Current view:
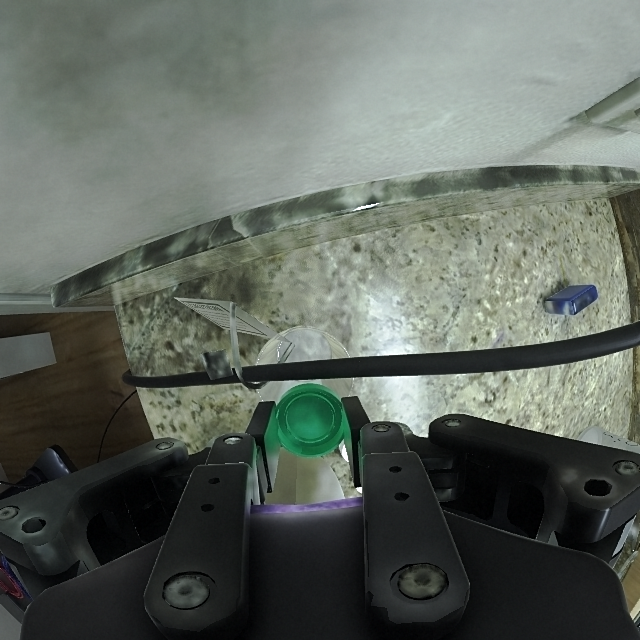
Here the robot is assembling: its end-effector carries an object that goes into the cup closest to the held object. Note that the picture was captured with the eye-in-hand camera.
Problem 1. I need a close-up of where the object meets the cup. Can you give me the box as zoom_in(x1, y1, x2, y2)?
zoom_in(200, 320, 410, 530)
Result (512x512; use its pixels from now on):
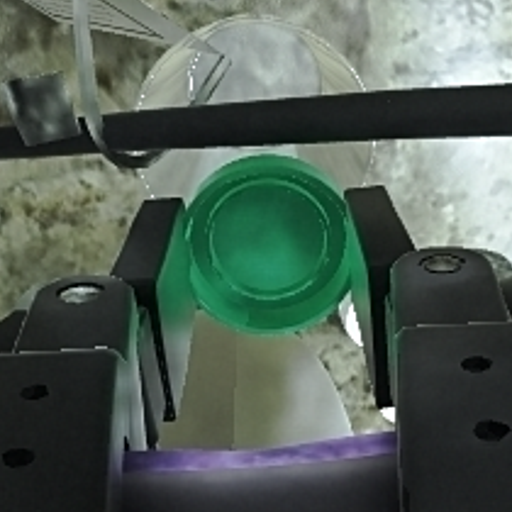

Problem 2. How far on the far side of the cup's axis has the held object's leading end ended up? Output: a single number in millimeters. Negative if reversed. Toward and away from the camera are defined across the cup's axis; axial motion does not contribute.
+9.5

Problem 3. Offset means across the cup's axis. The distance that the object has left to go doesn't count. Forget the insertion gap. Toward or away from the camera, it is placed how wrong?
Too far away from the camera
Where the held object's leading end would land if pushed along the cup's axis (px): (265, 183)
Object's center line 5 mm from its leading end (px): (268, 245)
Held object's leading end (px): (268, 235)
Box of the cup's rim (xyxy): [137, 23, 370, 249]
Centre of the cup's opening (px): (253, 141)
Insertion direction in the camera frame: [-0.05, -0.05, 1.00]

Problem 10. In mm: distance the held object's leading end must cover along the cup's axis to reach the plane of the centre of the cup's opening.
Can't tell exactly from nearly end-on: about 19 to 37 mm. A side view would settle it.

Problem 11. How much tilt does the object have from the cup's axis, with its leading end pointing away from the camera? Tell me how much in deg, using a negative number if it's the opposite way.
+2
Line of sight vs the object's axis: 19°

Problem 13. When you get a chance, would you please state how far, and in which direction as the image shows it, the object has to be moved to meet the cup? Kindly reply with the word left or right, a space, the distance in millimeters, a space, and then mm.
left 2.4 mm

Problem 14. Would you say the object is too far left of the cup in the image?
No
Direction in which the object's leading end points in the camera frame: [-0.03, -0.02, 1.00]
